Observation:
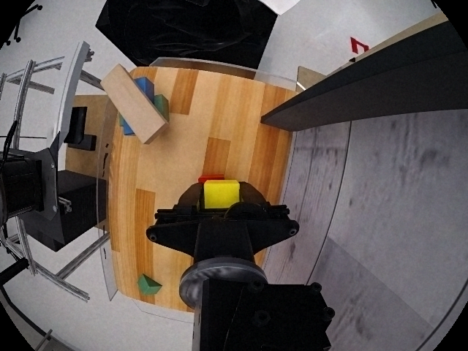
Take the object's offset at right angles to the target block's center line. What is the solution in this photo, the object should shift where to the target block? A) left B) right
A
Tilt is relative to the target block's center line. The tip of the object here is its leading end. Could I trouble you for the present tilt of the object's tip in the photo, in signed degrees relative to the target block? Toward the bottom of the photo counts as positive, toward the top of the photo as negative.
+4°
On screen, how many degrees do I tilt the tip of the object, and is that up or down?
4°, up
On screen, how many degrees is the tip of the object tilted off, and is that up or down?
4°, down
